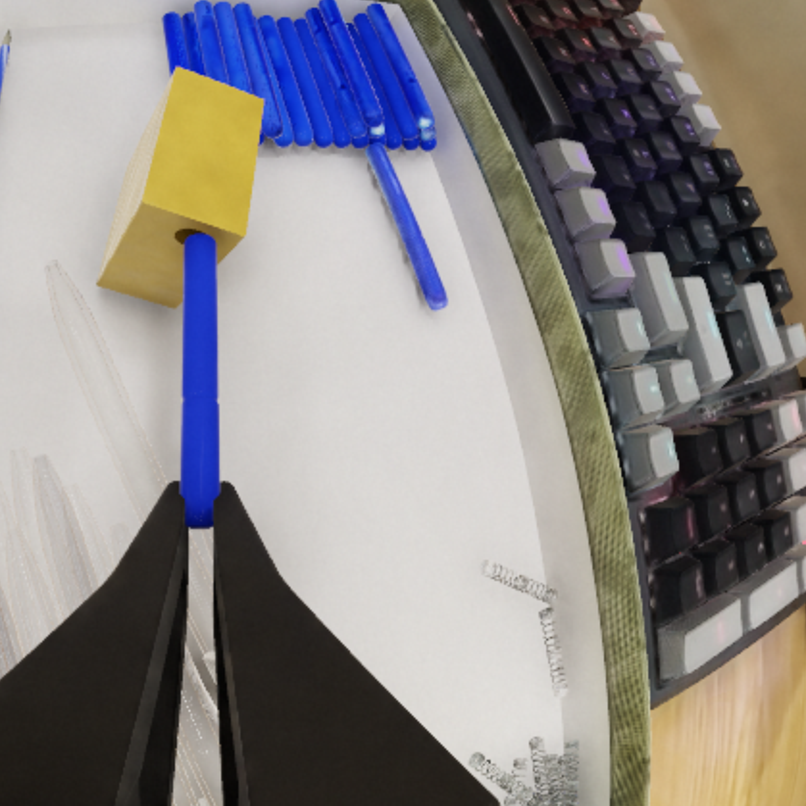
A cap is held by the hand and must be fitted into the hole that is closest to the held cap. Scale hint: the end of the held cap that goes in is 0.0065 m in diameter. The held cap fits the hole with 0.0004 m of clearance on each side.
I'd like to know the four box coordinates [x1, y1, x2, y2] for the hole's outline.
[174, 228, 210, 247]

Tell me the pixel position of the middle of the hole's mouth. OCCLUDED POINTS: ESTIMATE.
(192,238)

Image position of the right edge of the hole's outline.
(210,241)

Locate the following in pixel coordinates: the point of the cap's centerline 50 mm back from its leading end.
(200,492)

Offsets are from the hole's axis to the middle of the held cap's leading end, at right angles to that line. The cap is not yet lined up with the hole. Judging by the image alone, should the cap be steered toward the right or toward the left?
Toward the left

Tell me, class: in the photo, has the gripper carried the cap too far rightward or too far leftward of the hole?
It has carried it too far rightward.

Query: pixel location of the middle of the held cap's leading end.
(200,242)

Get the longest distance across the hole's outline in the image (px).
37 px

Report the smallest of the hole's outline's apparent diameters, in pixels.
18 px

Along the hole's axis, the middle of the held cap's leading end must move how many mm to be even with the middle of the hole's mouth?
0.6 mm

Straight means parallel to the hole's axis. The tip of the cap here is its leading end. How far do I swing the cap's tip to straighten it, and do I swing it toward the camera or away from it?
6°, toward the camera

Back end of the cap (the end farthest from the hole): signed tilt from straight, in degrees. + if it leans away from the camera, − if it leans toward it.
-6°

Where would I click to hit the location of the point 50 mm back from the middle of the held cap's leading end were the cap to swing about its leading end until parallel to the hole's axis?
(154,492)

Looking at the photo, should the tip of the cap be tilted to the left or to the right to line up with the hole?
To the right.

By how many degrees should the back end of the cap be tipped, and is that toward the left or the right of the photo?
8°, toward the left.

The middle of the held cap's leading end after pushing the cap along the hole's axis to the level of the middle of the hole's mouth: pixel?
(200,239)
